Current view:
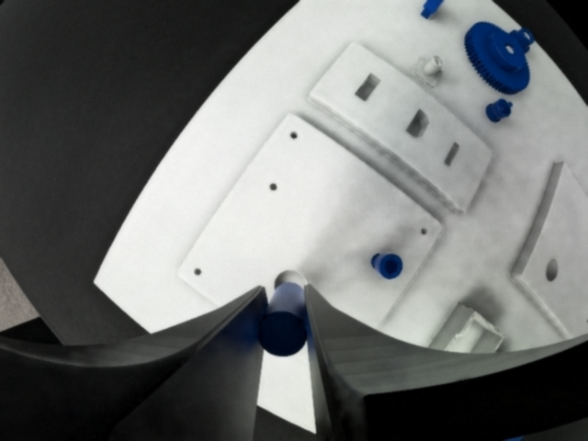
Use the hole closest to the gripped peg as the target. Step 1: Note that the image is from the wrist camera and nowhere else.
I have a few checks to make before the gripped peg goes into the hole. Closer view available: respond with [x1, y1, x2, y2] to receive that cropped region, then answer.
[230, 240, 360, 370]
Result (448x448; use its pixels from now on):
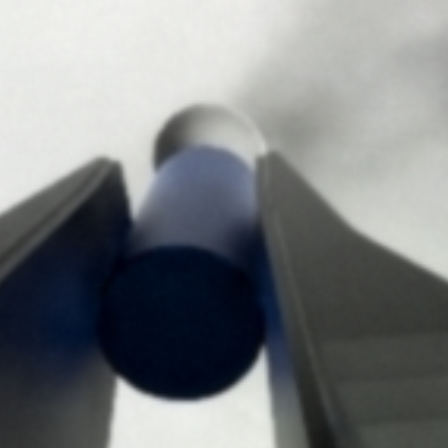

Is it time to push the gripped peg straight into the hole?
No. Tilt the gripped peg's tail end 3.4° to the right, pivoting on its leading end. Move the gripped peg 0.7 mm to the right and 3.0 mm toward the top of the picture. Then slide it straight in.

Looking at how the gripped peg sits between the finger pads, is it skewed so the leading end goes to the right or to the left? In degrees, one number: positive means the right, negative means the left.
-0.1

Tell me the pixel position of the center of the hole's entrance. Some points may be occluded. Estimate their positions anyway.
(209, 158)

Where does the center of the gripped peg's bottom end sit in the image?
(205, 200)

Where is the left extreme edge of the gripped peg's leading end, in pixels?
(149, 199)

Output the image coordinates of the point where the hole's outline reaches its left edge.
(153, 158)

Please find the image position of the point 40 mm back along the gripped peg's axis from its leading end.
(186, 295)

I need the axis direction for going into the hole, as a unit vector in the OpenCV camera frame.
[-0.02, 0.01, 1.00]

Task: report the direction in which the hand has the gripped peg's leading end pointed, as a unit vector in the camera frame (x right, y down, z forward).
[0.03, 0.03, 1.00]

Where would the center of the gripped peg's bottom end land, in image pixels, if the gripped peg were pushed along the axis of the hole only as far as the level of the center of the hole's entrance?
(205, 177)
